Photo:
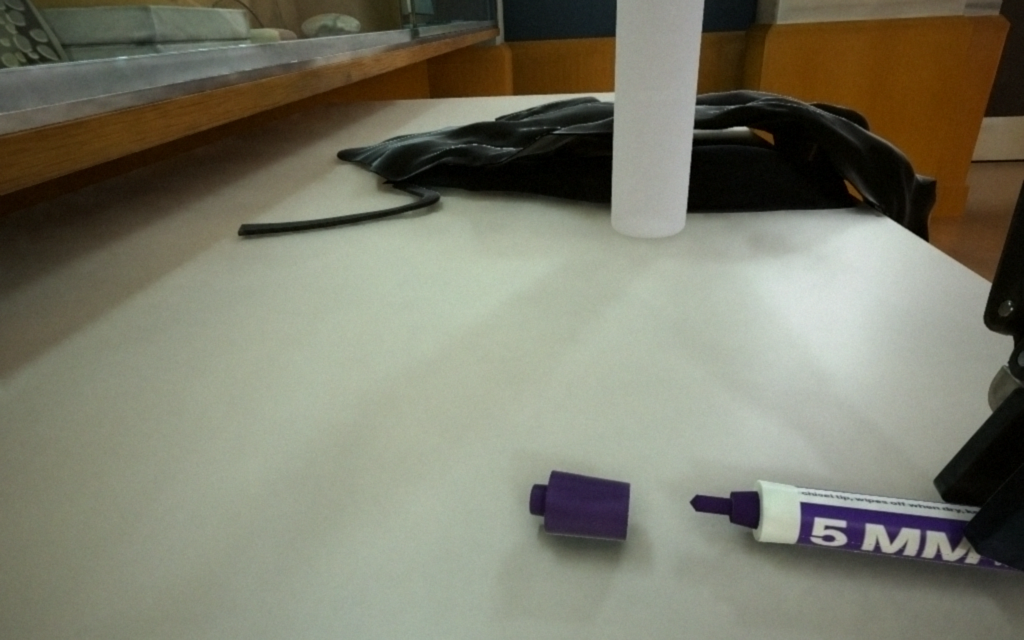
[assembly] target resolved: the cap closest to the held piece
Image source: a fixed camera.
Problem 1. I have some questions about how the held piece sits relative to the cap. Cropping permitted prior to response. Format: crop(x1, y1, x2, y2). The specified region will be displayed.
crop(550, 400, 770, 620)
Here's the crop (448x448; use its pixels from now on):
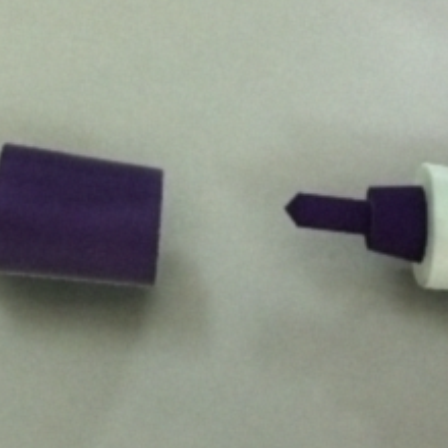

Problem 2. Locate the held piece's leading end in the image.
[283, 207]

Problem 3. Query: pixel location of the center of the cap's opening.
[160, 227]

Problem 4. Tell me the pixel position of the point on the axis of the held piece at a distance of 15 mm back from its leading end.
[390, 220]

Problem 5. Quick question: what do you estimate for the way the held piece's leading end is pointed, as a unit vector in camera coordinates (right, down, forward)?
[-0.98, -0.07, 0.19]

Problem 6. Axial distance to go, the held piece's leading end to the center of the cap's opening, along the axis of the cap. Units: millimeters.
17.3 mm

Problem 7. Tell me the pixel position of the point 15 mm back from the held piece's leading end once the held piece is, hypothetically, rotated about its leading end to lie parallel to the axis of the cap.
[391, 221]

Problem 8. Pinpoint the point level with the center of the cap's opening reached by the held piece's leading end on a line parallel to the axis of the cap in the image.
[163, 192]

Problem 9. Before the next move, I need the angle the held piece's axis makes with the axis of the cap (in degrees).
1°
